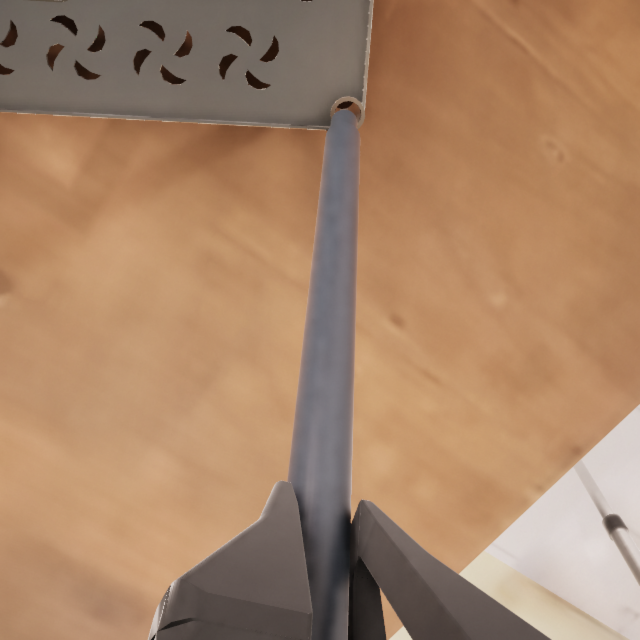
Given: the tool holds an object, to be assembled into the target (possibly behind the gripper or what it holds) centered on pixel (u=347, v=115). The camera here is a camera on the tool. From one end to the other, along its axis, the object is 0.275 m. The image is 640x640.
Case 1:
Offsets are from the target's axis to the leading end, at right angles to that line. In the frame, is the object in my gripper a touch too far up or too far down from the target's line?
down

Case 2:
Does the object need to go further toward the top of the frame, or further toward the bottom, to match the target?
Further toward the top

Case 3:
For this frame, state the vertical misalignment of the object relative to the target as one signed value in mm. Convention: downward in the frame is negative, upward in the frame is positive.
-2.4 mm

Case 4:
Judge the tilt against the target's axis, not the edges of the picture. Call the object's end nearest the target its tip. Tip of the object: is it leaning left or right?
Right.

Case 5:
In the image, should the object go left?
No

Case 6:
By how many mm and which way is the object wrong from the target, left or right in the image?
2.0 mm left

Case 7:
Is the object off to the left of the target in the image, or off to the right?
It's off to the left.

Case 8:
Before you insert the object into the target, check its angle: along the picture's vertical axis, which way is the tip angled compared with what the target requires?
Up
